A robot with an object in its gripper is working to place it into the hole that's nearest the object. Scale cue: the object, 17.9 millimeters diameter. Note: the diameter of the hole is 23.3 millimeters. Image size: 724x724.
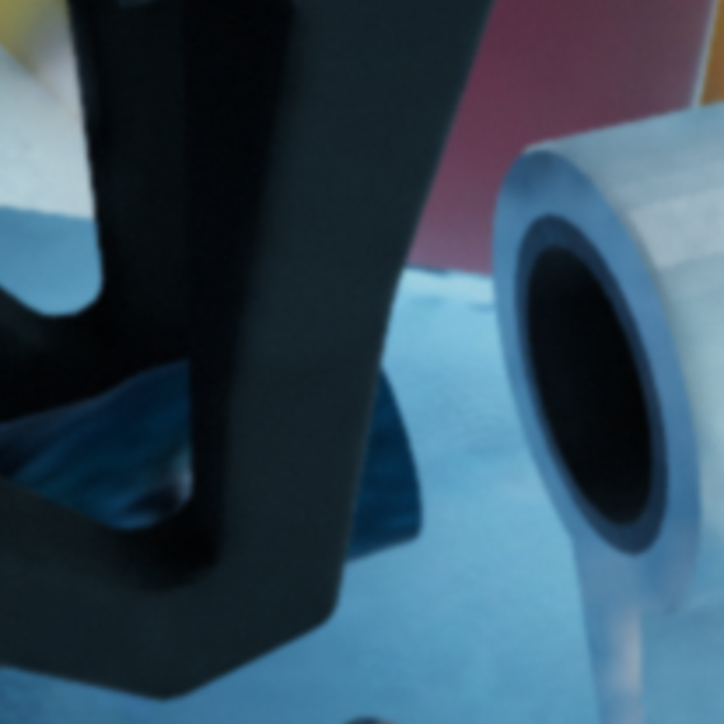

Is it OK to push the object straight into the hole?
Yes. It's lined up and straight, so guide it straight in.
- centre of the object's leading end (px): (379, 428)
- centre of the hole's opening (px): (585, 388)
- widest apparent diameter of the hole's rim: 289 px
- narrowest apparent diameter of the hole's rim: 101 px
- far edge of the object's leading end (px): (358, 435)
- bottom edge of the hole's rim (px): (624, 526)
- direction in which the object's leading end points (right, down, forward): [0.90, -0.31, 0.30]
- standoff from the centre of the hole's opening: 17.7 mm
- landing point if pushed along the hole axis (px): (588, 369)
